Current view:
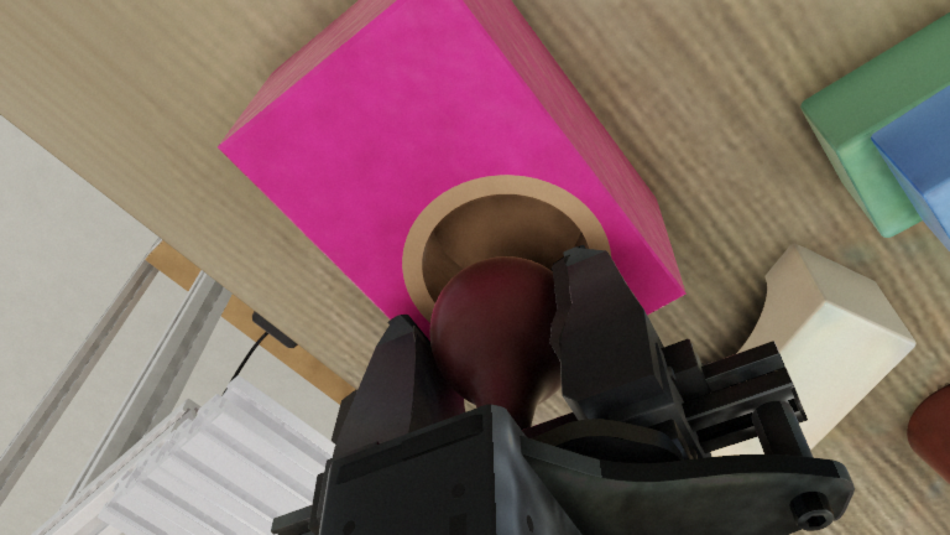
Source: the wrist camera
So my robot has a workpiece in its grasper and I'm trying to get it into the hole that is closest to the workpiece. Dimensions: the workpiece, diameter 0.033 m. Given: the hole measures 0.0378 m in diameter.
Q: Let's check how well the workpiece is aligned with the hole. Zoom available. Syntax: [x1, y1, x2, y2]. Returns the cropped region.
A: [260, 80, 660, 480]
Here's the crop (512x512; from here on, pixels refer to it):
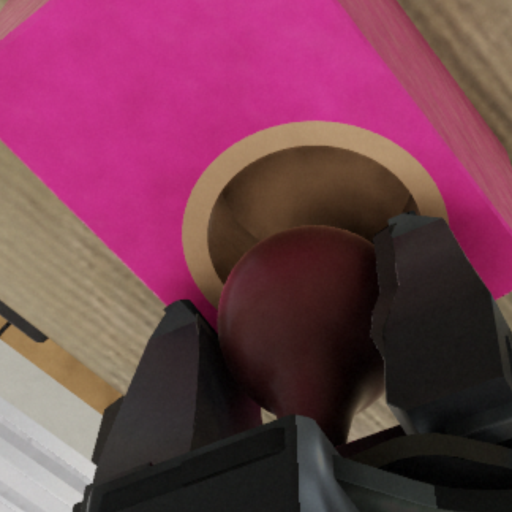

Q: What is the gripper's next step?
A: Move the workpiece 9 mm to the near side. Then guide it straight in.

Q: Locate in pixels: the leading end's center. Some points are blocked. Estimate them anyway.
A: (314, 292)

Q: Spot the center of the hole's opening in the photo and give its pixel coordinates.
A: (315, 241)

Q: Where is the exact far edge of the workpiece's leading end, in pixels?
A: (313, 358)

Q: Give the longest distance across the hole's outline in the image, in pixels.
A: 216 px

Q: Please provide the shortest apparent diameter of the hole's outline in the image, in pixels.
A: 182 px

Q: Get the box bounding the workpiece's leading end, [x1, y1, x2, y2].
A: [231, 221, 397, 358]

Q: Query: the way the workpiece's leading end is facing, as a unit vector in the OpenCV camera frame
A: [0.03, -0.53, 0.85]

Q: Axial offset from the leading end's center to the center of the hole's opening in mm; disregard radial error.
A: 3 mm

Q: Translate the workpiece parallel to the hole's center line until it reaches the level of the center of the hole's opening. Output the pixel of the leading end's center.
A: (314, 282)
